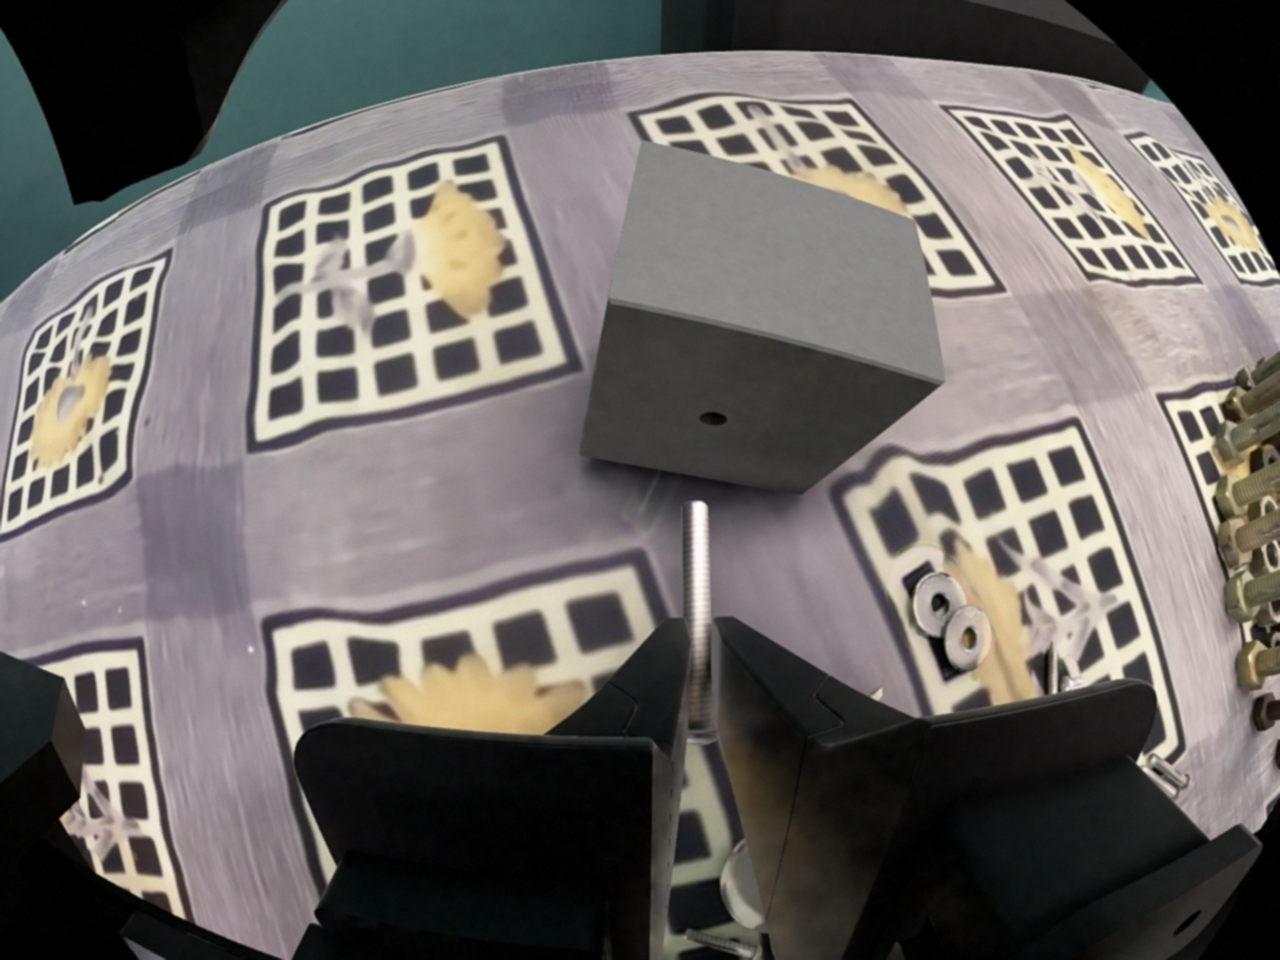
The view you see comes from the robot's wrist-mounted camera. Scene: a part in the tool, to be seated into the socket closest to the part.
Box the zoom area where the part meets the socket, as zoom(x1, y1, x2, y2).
zoom(550, 370, 890, 710)
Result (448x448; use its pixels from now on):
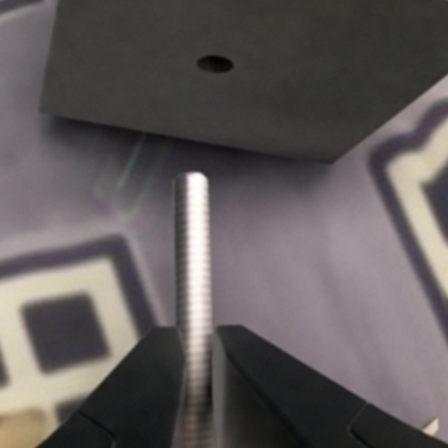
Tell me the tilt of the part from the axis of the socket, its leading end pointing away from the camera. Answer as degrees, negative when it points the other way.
-4
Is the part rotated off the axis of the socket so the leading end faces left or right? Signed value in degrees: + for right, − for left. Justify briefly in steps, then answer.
Leading end at (190, 175)
30 mm back along its center line: (194, 369)
If it were straight, that would be at (169, 367)
The difference has a component of 24.5 px right
At about 6.75 px/mm, that's 24.5 / 6.75 = 3.6 mm
Its back end leans asin(3.6 / 30) = 7° that way, so its leading end points left
Final answer: -7
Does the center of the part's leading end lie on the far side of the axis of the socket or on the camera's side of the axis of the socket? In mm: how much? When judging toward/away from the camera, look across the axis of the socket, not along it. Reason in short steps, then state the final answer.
Leading end at (190, 175), socket at (215, 64)
Gap along the axis ≈ 18.5 mm
Pushed straight in, it lands at (199, 70)
Its miss has a component of 7.4 px away from the camera
Scale that way ≈ 2.78 px/mm
Offset = 7.4 / 2.78 = 2.7 mm
Final answer: 2.7 mm to the far side
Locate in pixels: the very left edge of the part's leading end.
(172, 176)
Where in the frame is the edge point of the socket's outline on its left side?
(196, 62)
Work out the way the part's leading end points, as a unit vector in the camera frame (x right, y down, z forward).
[0.00, -0.95, 0.30]
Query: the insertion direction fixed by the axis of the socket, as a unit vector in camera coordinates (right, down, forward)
[0.12, -0.93, 0.35]
